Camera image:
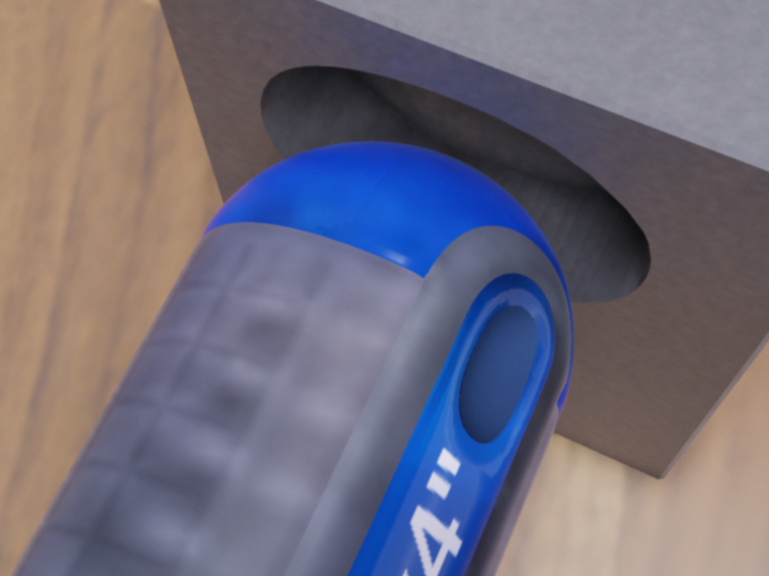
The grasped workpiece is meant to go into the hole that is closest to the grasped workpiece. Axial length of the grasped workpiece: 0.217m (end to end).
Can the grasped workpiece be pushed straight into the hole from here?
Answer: No. Swing the grasped workpiece's rear end 7° to the far side, pivoting on its leading end. Shift the grasped workpiece 2.0 mm to the far side. Then push it straight in.
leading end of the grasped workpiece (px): [445, 188]
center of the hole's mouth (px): [446, 192]
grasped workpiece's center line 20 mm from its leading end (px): [352, 379]
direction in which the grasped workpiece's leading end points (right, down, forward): [0.45, -0.79, 0.42]
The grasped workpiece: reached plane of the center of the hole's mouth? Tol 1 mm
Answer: yes
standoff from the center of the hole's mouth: 0.5 mm
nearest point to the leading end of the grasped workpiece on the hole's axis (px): [444, 197]
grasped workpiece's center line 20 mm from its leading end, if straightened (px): [349, 386]
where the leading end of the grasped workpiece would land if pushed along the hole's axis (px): [447, 184]
